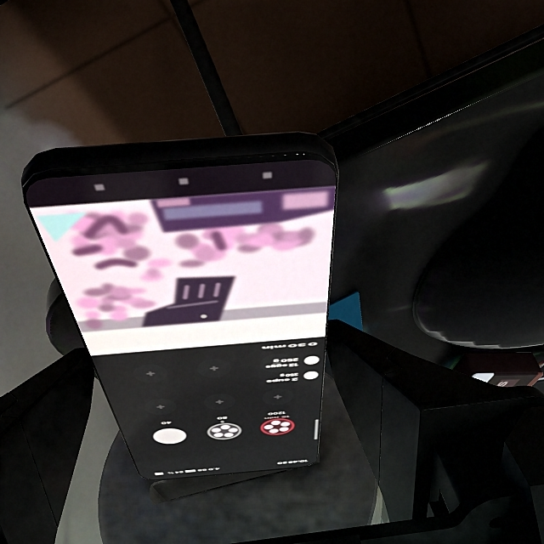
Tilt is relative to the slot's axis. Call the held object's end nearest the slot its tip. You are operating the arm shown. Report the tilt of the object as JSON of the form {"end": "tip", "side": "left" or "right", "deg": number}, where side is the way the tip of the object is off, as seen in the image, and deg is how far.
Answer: {"end": "tip", "side": "left", "deg": 10}

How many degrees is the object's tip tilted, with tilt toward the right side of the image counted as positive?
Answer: -10°

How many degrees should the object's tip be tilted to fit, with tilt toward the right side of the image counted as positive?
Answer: 10°

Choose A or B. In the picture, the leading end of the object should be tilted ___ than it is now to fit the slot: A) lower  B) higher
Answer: B

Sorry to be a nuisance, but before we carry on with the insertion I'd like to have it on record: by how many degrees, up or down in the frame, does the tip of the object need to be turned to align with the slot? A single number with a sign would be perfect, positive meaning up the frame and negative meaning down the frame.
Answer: +3°

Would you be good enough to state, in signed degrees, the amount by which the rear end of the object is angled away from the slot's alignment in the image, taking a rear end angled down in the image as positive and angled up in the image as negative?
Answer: -3°

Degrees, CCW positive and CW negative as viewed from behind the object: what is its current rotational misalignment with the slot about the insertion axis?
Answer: -5°

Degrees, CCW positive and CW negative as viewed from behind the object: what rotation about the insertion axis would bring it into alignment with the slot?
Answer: 5°
